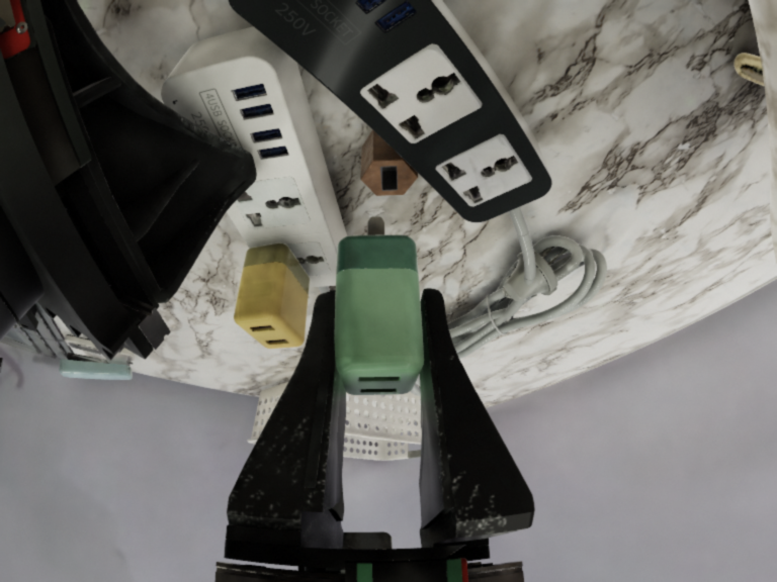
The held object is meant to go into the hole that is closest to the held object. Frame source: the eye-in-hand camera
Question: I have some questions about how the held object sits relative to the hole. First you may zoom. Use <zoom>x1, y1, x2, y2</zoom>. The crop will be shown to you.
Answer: <zoom>170, 90, 480, 400</zoom>
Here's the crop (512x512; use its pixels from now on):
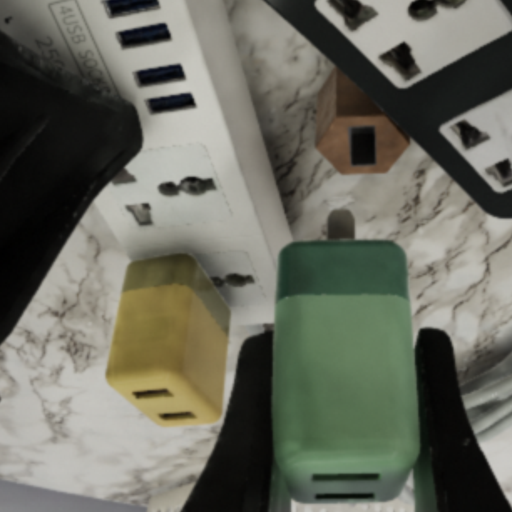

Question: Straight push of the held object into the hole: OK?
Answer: No. Swing the held object's tail end 4° closer to the camera, pivoting on its leading end. Twist it 4° counterclockwise, as seen from its tail end. Move the held object 6 mm right and 9 mm farther from the camera. Then push it straight in.

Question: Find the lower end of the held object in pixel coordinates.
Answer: (340, 226)

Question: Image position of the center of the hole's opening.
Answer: (362, 146)

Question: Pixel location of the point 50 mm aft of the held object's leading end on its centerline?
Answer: (344, 429)

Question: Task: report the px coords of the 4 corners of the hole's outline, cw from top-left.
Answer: (348, 128), (374, 127), (375, 164), (351, 165)

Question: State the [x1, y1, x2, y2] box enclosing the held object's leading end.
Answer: [328, 208, 352, 242]

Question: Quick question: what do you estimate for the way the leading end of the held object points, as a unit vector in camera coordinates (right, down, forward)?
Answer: [-0.03, -0.90, 0.43]

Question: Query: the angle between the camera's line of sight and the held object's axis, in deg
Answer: 55°

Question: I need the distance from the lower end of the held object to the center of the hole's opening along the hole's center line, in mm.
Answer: 36 mm

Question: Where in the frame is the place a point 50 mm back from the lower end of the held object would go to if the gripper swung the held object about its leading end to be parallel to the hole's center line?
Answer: (339, 424)
